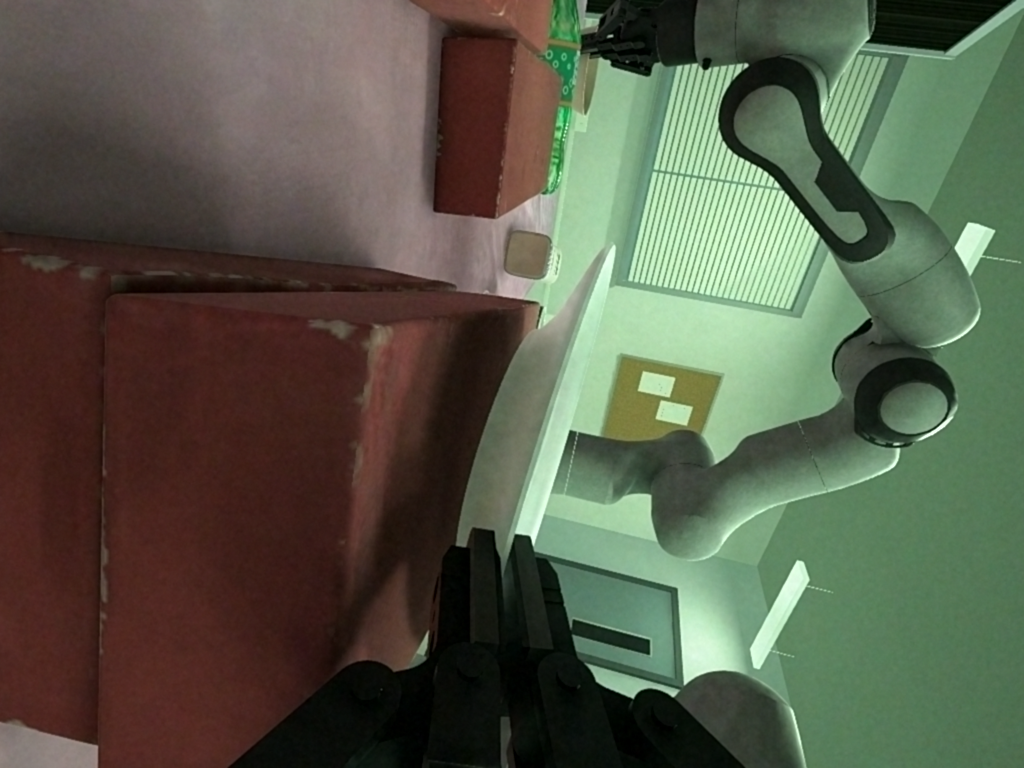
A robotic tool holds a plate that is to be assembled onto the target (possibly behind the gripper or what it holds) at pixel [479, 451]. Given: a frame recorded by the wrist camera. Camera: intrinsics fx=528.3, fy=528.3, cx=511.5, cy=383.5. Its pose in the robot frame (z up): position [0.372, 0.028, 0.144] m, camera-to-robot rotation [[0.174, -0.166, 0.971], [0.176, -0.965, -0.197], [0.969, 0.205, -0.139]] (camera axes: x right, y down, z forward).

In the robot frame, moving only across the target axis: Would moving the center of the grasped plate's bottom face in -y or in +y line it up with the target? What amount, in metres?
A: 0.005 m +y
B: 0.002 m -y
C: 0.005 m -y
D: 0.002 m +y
C
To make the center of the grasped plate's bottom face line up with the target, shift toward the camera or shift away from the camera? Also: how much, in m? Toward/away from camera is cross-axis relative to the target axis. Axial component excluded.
Unclear from this view: somewhere between 0.003 m toward and 0.008 m away. I'd look again from closer, or from another side.
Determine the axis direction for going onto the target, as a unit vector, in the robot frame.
[0.00, 0.00, -1.00]
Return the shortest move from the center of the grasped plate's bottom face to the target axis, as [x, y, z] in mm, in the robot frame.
[-1.7, -4.6, 0.0]
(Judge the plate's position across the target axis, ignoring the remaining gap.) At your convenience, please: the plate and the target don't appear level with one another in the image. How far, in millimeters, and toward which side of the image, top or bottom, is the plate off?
Toward the top, 5 mm
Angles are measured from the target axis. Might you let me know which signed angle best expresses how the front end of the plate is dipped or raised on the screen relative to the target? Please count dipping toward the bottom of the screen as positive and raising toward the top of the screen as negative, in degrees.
-5°
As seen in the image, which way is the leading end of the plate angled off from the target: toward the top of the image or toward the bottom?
top
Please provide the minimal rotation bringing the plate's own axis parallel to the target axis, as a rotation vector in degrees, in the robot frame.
[-4, 2, 0]
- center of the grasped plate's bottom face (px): (502, 444)
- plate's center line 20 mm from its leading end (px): (548, 459)
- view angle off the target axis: 80 degrees
